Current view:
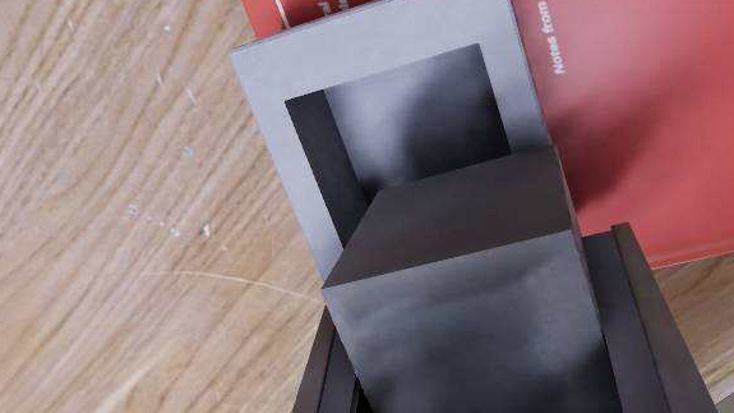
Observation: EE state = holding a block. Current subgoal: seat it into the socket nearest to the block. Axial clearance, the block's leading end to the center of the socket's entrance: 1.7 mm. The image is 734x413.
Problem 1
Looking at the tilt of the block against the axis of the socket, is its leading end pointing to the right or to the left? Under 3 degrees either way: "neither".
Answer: neither
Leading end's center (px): (490, 248)

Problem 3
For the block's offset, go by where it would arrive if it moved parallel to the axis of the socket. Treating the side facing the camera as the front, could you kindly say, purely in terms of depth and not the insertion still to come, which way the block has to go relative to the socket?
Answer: Toward the front
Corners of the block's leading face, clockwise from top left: (377, 190), (555, 142), (602, 304), (434, 340)

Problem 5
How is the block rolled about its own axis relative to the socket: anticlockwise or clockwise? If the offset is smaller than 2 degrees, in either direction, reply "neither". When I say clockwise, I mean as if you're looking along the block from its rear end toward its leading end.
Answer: neither

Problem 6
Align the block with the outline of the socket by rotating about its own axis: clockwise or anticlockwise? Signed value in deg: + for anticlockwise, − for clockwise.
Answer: -1
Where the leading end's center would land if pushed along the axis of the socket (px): (490, 245)
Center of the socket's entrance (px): (410, 166)
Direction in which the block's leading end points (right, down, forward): [0.12, -0.30, 0.95]
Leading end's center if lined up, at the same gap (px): (410, 169)
